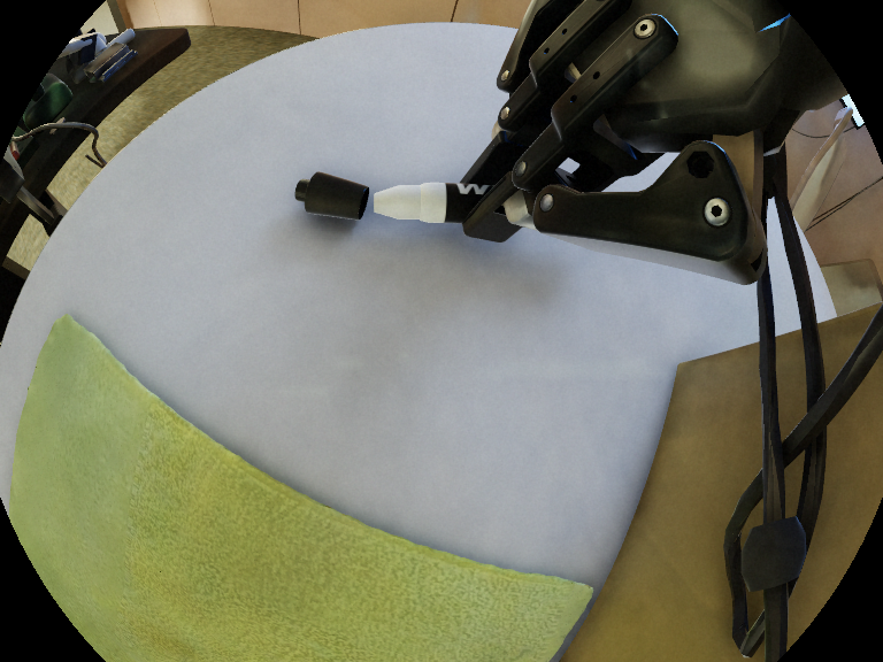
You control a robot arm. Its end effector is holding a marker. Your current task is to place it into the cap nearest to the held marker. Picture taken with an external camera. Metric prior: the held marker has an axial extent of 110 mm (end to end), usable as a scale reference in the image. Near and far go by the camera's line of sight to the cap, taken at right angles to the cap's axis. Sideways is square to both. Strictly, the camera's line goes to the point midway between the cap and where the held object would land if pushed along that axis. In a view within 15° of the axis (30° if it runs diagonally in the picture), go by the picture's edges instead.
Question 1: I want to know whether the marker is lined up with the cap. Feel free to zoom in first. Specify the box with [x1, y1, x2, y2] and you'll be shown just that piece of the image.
[280, 130, 460, 310]
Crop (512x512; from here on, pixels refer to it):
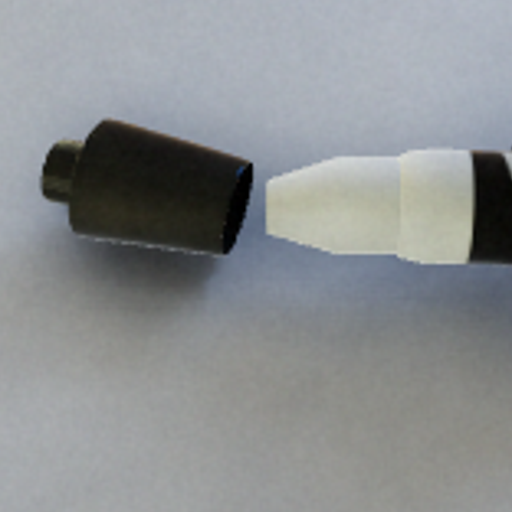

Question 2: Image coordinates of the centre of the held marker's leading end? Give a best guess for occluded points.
(268, 206)

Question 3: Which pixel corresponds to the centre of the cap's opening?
(236, 208)

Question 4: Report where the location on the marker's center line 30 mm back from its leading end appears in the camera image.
(475, 207)

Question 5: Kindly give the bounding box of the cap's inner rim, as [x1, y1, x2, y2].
[220, 161, 251, 254]

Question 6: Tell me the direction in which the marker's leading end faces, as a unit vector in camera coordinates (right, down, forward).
[-0.99, 0.02, -0.12]

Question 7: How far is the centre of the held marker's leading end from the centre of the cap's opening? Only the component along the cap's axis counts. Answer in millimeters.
5 mm

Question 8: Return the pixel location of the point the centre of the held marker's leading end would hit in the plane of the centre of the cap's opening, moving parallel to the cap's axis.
(233, 198)

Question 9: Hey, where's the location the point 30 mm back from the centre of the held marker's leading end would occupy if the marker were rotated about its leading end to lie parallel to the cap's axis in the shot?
(467, 260)

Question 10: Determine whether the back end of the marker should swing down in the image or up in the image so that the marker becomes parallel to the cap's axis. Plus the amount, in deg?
down, 15°

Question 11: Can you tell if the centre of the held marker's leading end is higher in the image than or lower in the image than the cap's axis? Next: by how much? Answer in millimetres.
higher, 1 mm

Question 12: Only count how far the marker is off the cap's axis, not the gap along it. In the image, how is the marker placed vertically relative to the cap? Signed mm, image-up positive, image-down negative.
+1 mm

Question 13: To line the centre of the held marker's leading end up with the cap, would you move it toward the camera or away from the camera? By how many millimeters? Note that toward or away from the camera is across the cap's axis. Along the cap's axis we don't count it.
Can't tell exactly from this view: somewhere between 2 mm toward and 9 mm away. A closer look or another angle would help.
